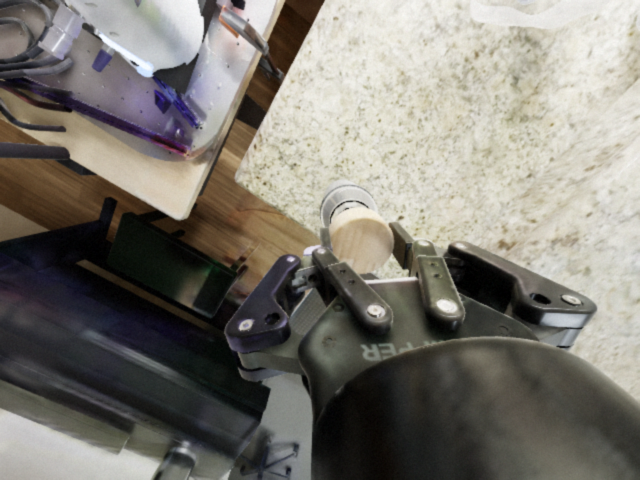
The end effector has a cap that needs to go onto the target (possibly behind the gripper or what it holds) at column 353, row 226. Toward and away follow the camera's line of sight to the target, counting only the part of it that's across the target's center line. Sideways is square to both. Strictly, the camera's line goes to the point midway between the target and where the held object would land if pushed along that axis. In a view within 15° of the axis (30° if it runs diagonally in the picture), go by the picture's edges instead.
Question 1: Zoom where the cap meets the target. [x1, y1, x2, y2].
[320, 170, 420, 270]
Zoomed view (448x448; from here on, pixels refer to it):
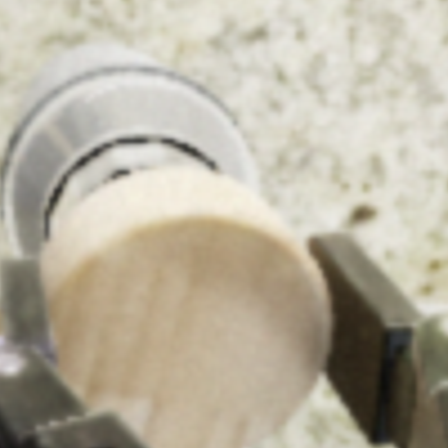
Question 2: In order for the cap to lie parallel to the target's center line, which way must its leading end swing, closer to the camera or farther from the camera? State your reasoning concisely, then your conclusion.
If it were straight, the cap would be seen about 18° from end-on
It's seen about 27° from end-on
Its tail end leans 27 - 18 = 9° farther from the camera, so its leading end points closer to the camera
Final answer: farther
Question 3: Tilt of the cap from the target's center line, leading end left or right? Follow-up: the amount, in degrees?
1° left
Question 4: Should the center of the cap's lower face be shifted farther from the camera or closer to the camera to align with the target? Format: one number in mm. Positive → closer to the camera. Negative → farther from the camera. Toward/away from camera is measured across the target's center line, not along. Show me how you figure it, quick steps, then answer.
Leading end at (163, 292), target at (149, 254)
Gap along the axis ≈ 25.5 mm
Pushed straight on, it lands at (149, 257)
Its miss has a component of 2.3 px farther from the camera
Scale that way ≈ 4.47 px/mm
Offset = 2.3 / 4.47 = 0.5 mm
Final answer: 0.5
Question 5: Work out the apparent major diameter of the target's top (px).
201
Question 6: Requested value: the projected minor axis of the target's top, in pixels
190
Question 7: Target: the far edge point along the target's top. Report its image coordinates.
(184, 341)
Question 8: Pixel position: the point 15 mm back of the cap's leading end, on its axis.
(178, 327)
